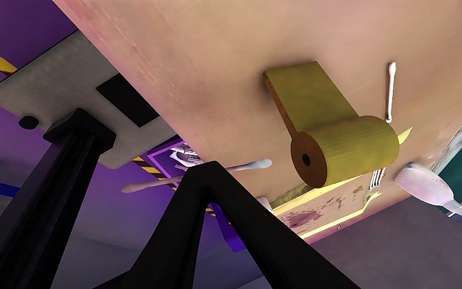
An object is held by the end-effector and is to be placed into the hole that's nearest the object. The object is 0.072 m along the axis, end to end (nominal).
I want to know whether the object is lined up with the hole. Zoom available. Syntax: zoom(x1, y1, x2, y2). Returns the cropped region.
zoom(200, 90, 340, 230)
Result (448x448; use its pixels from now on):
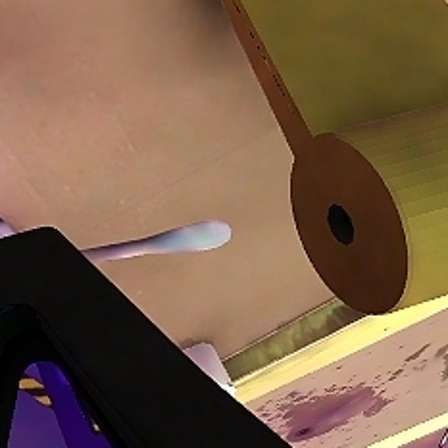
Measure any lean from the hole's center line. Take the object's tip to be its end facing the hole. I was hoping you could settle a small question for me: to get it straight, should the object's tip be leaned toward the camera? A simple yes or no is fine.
No
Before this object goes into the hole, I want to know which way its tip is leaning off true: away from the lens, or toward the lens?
Toward the lens
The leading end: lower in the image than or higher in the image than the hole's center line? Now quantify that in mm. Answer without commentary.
3.5 mm higher
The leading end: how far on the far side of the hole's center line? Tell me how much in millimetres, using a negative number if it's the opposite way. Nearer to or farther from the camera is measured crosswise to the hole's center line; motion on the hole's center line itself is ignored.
2.7
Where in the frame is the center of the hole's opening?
[340, 224]
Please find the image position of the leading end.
[231, 230]
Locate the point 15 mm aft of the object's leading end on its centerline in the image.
[131, 248]
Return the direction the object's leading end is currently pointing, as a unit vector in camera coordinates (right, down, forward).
[0.98, -0.18, -0.01]
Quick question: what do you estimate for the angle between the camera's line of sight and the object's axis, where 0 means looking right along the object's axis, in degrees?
78
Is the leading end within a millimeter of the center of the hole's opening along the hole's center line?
No
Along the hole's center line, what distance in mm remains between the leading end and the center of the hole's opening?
15.1 mm
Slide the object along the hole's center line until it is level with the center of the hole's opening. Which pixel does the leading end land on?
[323, 204]
